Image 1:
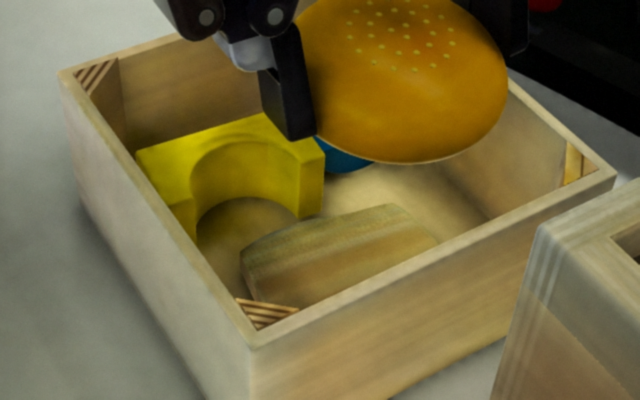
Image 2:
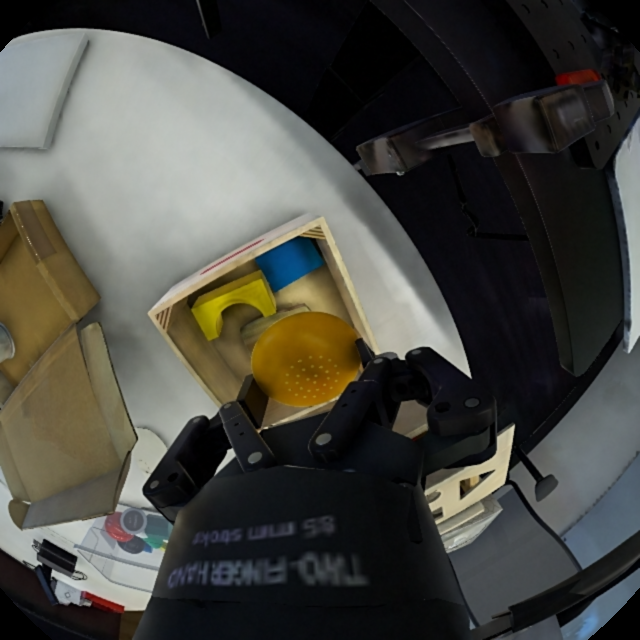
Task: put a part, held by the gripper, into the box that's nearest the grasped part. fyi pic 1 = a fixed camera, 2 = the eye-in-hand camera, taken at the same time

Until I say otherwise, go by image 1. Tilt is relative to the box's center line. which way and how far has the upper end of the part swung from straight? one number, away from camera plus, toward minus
-5°
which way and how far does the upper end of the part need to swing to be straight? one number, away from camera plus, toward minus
+5°
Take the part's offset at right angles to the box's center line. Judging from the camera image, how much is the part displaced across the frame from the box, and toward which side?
19 mm toward the right
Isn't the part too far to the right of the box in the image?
Yes
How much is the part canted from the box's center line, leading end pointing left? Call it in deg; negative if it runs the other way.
3
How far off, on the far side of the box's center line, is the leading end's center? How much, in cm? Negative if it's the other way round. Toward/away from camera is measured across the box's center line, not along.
0.3
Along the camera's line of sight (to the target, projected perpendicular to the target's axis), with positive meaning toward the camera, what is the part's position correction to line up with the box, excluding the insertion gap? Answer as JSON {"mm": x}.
{"mm": 3}
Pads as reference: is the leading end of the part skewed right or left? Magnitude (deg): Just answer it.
Left, 7°
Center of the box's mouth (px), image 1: (327, 120)
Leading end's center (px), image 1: (390, 82)
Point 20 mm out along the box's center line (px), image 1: (330, 71)
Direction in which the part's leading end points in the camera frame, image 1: [-0.09, 0.63, 0.77]
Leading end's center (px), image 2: (306, 358)
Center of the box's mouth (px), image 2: (275, 347)
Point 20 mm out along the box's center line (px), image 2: (277, 363)
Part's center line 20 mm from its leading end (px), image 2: (312, 377)
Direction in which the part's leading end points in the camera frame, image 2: [-0.22, -0.47, 0.85]
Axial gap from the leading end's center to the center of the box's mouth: 1.5 cm
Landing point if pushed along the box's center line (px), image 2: (303, 347)
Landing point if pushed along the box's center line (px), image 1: (386, 119)
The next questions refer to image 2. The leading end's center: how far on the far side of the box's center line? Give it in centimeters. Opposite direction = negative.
0.3
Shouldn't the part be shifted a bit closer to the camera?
Yes
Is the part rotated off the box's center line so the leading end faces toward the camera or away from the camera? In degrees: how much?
Toward, 6°
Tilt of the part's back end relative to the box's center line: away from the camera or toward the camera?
Away
